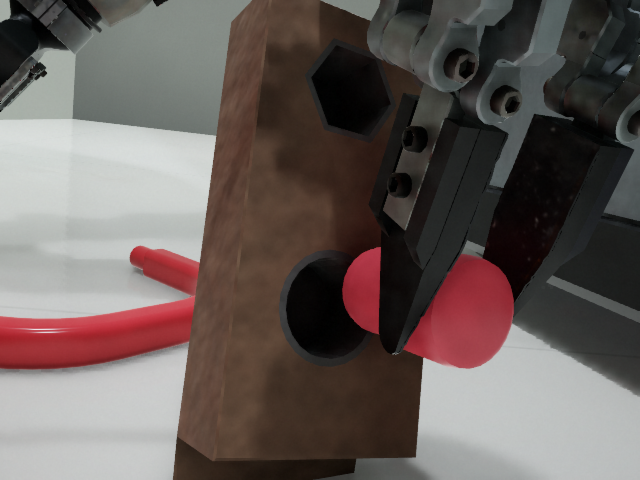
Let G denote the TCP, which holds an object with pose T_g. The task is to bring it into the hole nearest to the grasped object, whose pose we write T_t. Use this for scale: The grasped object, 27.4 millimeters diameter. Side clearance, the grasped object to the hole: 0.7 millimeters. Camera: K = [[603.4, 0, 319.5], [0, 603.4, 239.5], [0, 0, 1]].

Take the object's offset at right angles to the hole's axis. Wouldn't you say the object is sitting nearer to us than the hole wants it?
No
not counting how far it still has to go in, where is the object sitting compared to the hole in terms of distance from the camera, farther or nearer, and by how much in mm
farther, 14 mm
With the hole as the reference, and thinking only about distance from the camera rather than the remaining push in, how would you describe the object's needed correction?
Closer to the camera
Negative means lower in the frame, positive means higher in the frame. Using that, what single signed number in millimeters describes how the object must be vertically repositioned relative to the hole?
-6 mm
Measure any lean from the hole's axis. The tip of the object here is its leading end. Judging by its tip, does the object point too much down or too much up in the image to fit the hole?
up
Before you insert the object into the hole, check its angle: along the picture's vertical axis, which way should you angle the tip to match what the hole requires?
Down
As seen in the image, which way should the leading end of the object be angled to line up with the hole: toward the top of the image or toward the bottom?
bottom
